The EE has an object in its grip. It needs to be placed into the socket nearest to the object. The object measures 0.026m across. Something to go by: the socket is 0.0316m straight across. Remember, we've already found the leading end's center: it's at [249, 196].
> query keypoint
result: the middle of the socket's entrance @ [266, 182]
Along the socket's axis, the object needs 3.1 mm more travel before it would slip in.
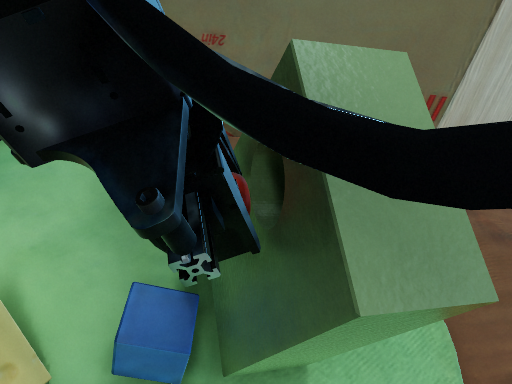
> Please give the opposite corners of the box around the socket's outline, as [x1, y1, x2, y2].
[250, 135, 284, 229]

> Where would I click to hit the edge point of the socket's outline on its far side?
[250, 183]

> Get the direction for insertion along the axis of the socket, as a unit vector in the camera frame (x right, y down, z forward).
[0.94, 0.00, 0.35]

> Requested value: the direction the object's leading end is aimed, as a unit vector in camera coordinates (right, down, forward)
[0.98, -0.14, 0.15]

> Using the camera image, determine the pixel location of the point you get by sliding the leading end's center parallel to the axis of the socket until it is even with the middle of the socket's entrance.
[257, 196]

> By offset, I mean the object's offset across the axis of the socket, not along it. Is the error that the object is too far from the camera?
Yes

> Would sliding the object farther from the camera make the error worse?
Yes

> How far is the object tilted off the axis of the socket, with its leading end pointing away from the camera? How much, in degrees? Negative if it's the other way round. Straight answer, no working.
-12

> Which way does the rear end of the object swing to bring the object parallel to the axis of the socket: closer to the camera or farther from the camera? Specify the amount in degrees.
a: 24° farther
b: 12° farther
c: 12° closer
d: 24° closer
c

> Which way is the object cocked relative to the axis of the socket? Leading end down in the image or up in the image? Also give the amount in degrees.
8° up

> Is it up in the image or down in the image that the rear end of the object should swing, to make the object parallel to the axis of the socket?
up

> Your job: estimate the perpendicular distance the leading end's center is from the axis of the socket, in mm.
10
